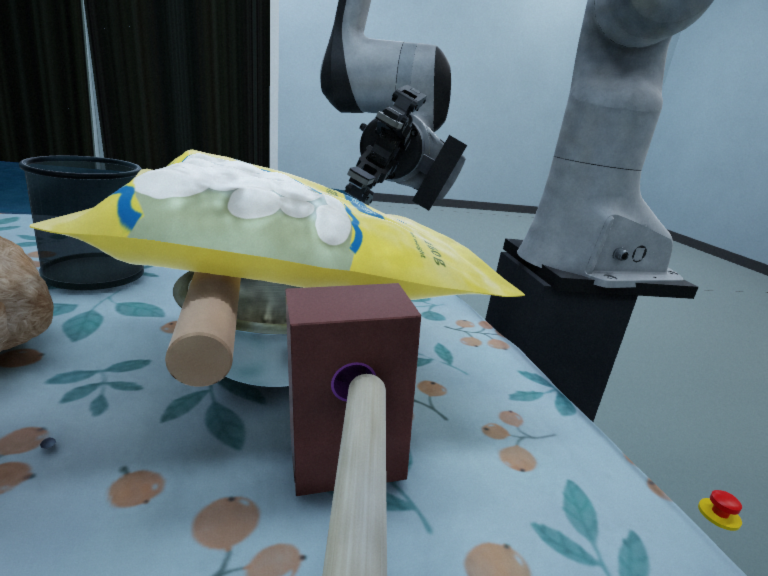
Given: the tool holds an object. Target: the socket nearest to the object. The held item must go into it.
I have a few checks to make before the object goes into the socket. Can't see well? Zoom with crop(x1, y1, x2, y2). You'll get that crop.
crop(260, 300, 430, 470)
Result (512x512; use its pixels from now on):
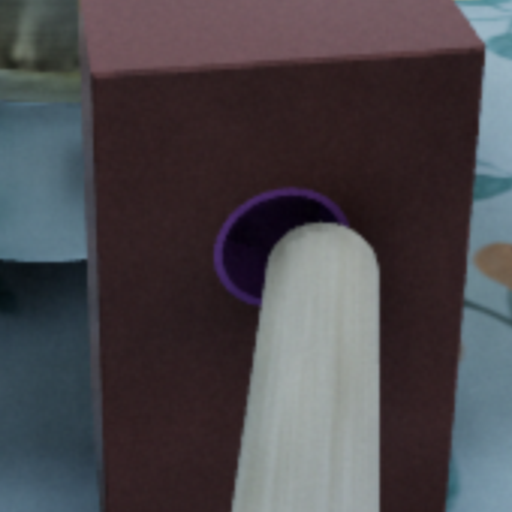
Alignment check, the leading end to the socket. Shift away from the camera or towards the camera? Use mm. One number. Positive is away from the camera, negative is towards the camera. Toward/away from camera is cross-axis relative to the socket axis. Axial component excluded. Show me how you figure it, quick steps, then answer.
Leading end at x=322, y=270, socket at x=283, y=248
Gap along the axis ≈ 4.1 mm
Pushed straight in, it lands at x=317, y=255
Its miss has a component of 17.6 px away from the camera
Scale that way ≈ 5.35 px/mm
Offset = 17.6 / 5.35 = 3.3 mm
=> -3.3
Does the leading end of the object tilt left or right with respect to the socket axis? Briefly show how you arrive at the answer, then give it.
Leading end at x=322, y=270
30 mm back along its center line: x=315, y=384
If it were straight, that would be at x=369, y=401
The difference has a component of 45.7 px left
At about 7.64 px/mm, that's 45.7 / 7.64 = 6.0 mm
Its rear end leans asin(6.0 / 30) = 12° that way, so its leading end points right
=> Right
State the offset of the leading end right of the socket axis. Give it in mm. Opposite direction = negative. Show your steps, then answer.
Leading end at x=322, y=270, socket at x=283, y=248
Gap along the axis ≈ 4.1 mm
Pushed straight in, it lands at x=317, y=255
Its miss has a component of 30.1 px right
Scale that way ≈ 6.57 px/mm
Offset = 30.1 / 6.57 = 4.6 mm
=> 4.6
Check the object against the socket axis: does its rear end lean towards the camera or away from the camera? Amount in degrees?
10° towards
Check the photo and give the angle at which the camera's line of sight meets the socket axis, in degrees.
36
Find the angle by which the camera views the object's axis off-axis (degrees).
29
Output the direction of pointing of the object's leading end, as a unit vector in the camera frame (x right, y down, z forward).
[0.00, -0.29, 0.96]
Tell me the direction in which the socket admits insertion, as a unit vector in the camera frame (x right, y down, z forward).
[-0.24, -0.38, 0.89]
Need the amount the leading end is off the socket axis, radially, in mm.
5.6
